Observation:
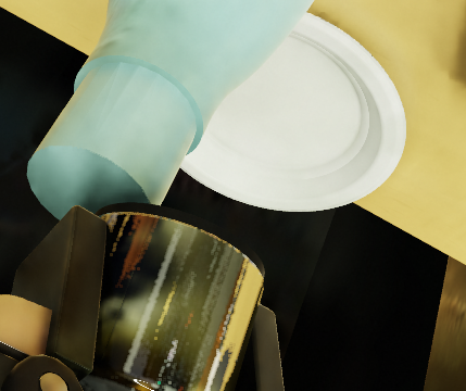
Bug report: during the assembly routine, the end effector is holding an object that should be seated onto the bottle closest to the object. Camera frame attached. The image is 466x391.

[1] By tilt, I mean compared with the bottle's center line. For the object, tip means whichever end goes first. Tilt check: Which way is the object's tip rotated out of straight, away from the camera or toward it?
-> The tip is rotated 9.4° toward the camera.

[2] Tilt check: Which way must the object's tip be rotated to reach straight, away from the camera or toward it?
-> The tip must be rotated 9.4° away from the camera.

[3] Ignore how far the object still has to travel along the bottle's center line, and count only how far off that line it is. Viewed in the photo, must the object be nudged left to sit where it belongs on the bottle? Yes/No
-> Yes

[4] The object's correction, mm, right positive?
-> -22.4 mm

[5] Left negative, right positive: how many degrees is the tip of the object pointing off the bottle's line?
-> -5.1°

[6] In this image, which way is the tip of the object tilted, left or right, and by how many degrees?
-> Left, 5.1 degrees

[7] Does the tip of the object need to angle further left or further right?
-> Further right

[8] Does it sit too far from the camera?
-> No.
